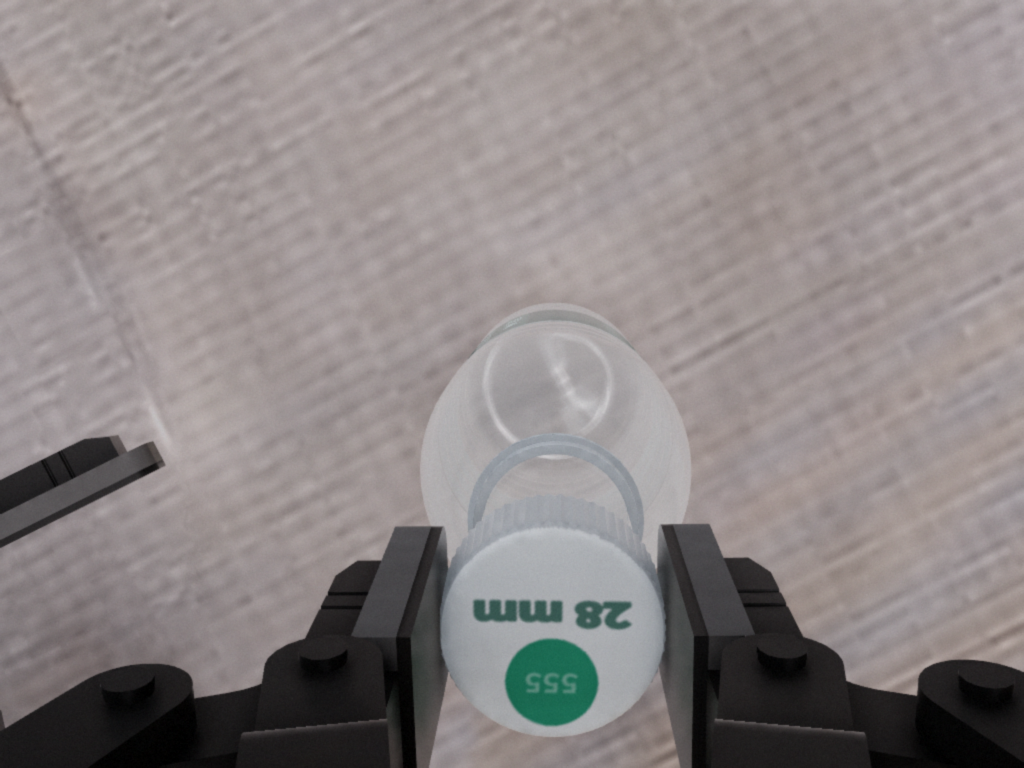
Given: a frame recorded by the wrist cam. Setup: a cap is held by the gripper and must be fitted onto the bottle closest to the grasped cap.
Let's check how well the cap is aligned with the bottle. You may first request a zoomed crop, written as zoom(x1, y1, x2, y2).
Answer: zoom(390, 378, 780, 768)
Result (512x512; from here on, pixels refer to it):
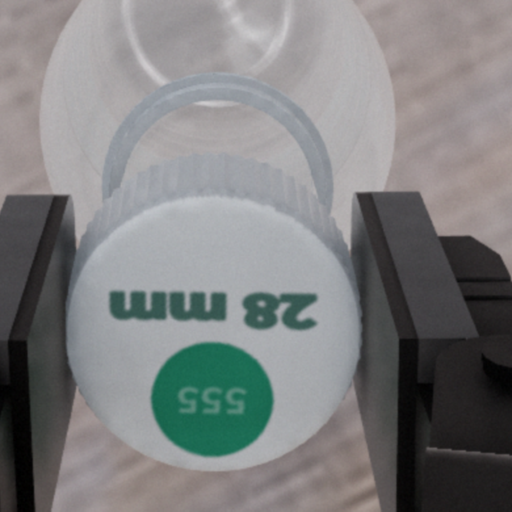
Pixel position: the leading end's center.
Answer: [212, 287]
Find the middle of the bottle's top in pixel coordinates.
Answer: [217, 217]
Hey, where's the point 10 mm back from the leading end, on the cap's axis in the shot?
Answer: [212, 322]
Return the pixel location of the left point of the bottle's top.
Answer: [114, 216]
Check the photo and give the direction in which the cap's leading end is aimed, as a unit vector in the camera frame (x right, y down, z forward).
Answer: [0.03, -0.16, 0.99]
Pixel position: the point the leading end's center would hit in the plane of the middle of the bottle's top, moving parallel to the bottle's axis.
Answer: [212, 230]
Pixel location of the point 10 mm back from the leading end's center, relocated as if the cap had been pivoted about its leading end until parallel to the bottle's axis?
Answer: [212, 314]
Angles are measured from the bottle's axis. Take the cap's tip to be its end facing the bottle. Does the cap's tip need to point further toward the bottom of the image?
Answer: Yes
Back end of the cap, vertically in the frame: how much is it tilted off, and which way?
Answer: 5°, down
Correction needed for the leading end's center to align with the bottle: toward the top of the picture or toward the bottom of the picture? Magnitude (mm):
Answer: 1.7 mm up
